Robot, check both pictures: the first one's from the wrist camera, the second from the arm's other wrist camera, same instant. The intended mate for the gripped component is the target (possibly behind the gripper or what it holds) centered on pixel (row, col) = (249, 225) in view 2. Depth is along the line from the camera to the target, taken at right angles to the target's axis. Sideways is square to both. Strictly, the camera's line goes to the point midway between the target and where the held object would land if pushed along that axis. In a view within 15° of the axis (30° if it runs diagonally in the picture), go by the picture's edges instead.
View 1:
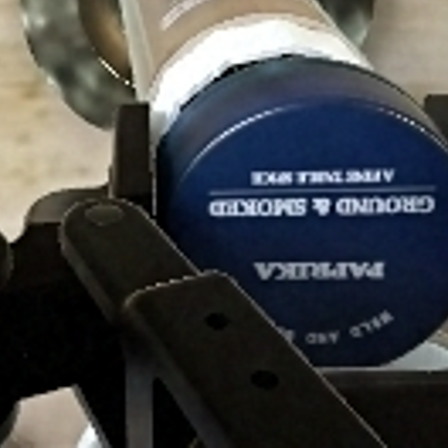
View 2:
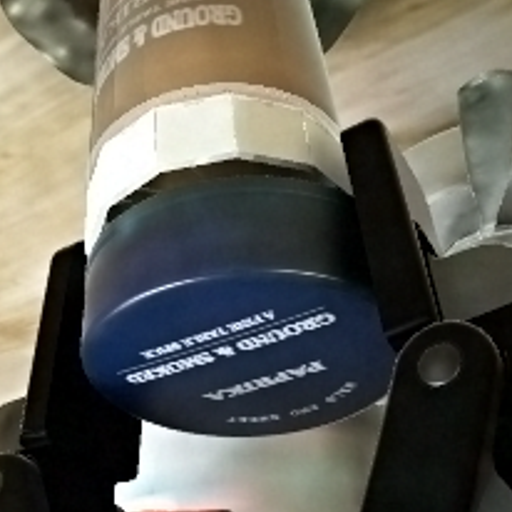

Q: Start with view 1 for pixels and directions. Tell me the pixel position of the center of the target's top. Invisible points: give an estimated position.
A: [280, 163]
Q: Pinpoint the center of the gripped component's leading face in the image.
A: [298, 195]
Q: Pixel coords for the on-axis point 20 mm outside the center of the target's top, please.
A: [311, 226]
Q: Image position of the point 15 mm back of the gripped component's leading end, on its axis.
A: [318, 243]
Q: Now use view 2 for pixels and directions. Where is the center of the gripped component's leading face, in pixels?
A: [247, 284]
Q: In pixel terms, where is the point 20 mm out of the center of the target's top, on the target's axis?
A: [235, 355]
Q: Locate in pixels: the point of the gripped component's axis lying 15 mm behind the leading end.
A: [250, 365]
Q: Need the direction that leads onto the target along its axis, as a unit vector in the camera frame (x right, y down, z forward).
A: [-0.05, -0.69, 0.73]
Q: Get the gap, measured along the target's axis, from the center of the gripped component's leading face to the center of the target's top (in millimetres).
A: 5.9 mm
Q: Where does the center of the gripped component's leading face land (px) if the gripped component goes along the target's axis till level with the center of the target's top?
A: [244, 254]
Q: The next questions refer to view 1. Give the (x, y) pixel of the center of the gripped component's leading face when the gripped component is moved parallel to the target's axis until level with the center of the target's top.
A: [289, 177]
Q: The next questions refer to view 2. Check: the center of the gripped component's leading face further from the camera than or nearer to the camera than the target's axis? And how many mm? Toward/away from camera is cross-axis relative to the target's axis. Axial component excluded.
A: further, 2.0 mm
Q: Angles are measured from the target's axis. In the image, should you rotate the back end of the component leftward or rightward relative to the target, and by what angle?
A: Rightward, 3°
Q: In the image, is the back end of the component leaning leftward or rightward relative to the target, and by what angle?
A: Leftward, 3°
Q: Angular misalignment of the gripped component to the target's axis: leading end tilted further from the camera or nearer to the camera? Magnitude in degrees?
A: 0°
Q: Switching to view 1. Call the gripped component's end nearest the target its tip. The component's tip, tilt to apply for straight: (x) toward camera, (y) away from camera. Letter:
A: x
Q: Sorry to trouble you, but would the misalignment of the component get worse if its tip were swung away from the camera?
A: Yes
